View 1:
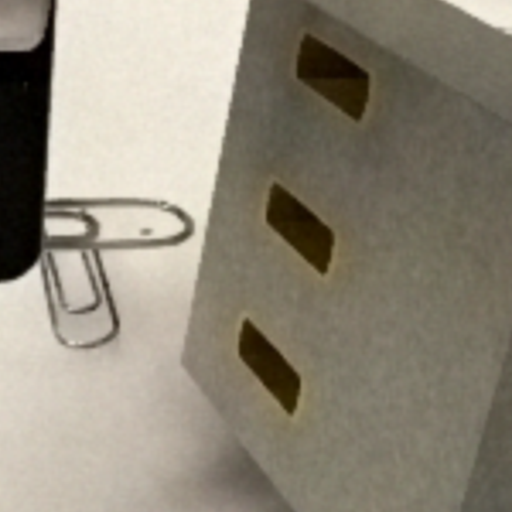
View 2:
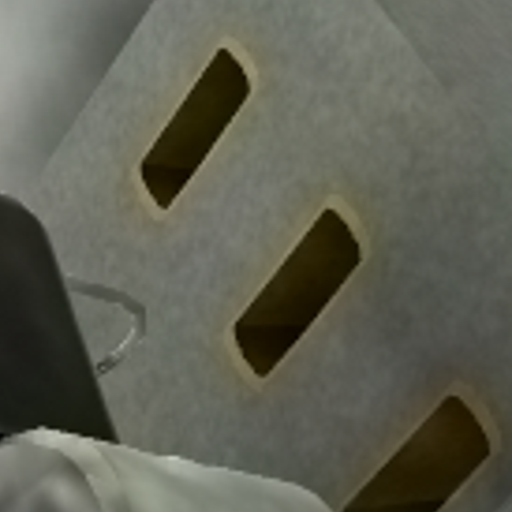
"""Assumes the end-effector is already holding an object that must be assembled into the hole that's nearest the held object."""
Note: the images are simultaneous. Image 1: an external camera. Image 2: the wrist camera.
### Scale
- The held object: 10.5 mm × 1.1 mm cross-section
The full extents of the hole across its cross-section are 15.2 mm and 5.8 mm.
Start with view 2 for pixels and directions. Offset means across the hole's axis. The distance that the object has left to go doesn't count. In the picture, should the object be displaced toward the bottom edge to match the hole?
No
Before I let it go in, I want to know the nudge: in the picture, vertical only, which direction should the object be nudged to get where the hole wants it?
Up
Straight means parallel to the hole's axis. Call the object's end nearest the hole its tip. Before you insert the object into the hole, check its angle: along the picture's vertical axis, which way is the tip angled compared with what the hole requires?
Down
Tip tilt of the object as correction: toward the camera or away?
As correction, the tip should be tilted 6° toward the camera.
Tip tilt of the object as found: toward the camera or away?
As found, the tip is tilted 6° away from the camera.
